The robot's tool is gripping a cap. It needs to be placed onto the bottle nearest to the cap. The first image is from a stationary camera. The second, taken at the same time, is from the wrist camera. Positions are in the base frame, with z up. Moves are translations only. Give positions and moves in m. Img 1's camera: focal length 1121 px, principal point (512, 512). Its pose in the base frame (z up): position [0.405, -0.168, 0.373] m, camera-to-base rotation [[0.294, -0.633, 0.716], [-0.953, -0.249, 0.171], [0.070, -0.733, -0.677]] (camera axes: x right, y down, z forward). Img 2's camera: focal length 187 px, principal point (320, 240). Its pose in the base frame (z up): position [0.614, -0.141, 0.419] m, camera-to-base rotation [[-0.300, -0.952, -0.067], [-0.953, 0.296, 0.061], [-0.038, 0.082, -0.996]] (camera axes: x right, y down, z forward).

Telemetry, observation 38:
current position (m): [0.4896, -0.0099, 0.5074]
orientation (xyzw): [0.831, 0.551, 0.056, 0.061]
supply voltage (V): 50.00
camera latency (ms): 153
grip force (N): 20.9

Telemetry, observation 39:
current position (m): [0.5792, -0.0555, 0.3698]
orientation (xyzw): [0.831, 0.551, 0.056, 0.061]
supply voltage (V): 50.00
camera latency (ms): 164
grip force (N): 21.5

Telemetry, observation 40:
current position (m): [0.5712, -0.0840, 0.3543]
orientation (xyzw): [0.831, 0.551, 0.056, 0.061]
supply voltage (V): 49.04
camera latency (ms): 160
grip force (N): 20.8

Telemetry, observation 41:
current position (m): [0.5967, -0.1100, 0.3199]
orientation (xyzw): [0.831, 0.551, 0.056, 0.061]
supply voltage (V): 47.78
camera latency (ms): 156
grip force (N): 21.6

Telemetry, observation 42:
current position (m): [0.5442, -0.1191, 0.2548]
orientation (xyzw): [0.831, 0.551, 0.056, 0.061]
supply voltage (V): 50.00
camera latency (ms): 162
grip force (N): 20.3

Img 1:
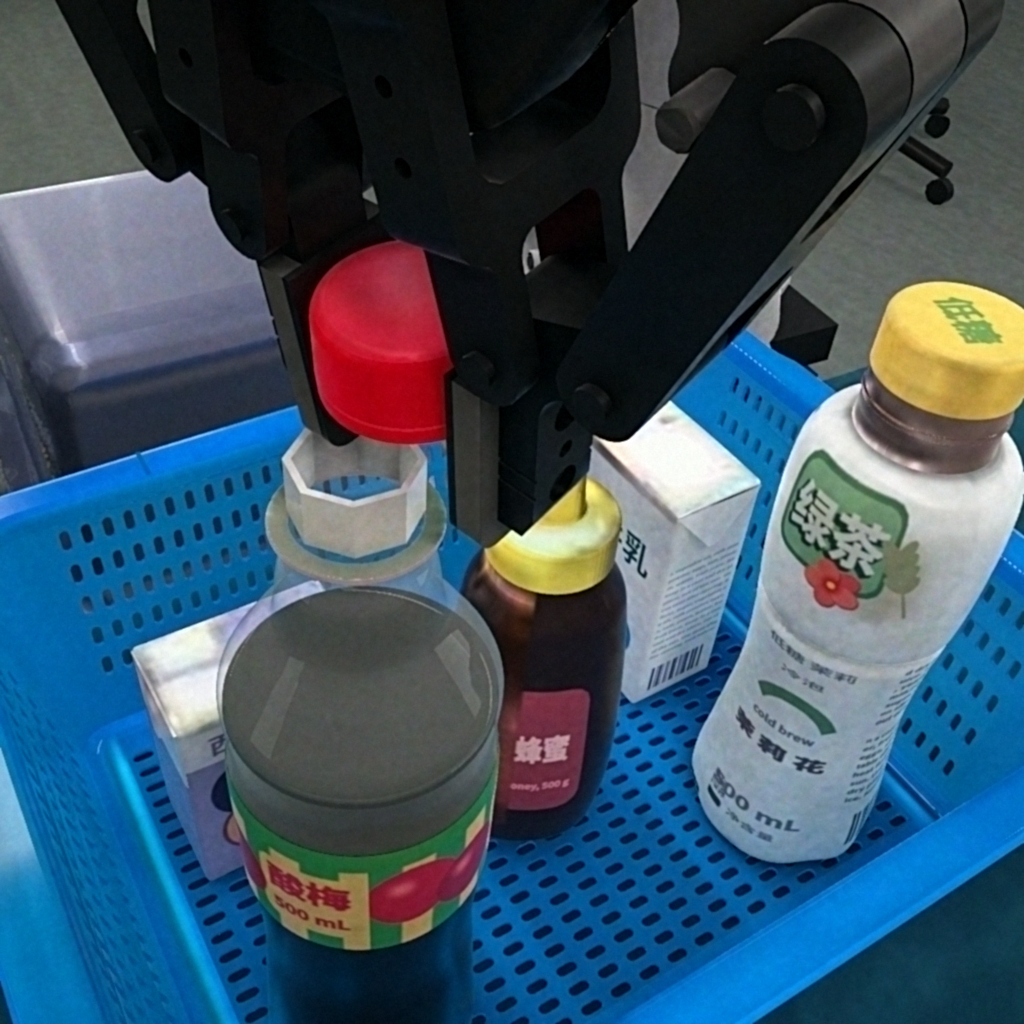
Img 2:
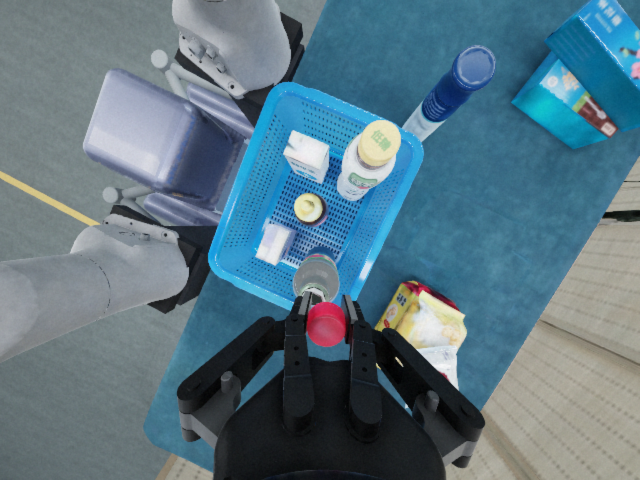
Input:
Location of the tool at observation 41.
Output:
[0.5967, -0.1100, 0.3199]

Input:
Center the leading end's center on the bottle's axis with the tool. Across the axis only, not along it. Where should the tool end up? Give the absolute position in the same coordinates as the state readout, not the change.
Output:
[0.5488, -0.1062, 0.2548]
